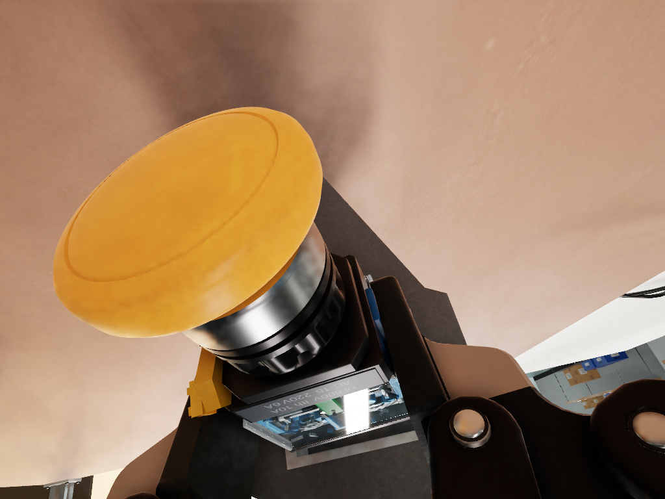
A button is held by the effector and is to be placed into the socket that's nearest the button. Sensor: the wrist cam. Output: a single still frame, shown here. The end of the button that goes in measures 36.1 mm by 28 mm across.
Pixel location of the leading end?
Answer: x=345, y=383
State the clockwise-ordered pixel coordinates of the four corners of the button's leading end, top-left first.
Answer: x=285, y=357, x=392, y=322, x=422, y=416, x=292, y=453
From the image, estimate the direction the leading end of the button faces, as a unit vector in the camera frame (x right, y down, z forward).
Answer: [0.33, 0.61, 0.72]
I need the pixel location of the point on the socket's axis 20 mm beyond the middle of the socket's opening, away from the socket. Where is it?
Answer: x=350, y=368
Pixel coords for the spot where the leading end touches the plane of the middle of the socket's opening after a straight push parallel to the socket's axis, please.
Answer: x=347, y=387
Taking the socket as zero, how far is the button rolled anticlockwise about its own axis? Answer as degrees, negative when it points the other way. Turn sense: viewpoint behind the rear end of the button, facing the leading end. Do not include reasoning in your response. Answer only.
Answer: 1
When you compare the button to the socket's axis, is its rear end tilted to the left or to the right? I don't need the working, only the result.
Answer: left
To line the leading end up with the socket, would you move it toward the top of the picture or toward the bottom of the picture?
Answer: up
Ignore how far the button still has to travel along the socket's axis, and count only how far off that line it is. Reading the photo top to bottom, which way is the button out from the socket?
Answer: Toward the bottom
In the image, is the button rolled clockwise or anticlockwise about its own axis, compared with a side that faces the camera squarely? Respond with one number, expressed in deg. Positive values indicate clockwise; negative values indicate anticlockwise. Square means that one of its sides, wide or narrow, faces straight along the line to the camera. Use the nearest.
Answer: 29
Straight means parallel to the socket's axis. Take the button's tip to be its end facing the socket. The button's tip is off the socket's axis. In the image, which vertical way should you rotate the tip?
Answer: Up
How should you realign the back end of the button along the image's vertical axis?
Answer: Tilt it down
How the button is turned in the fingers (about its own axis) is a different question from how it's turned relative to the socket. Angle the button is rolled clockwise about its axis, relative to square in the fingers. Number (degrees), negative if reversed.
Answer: 1
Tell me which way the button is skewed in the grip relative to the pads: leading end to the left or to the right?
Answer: right
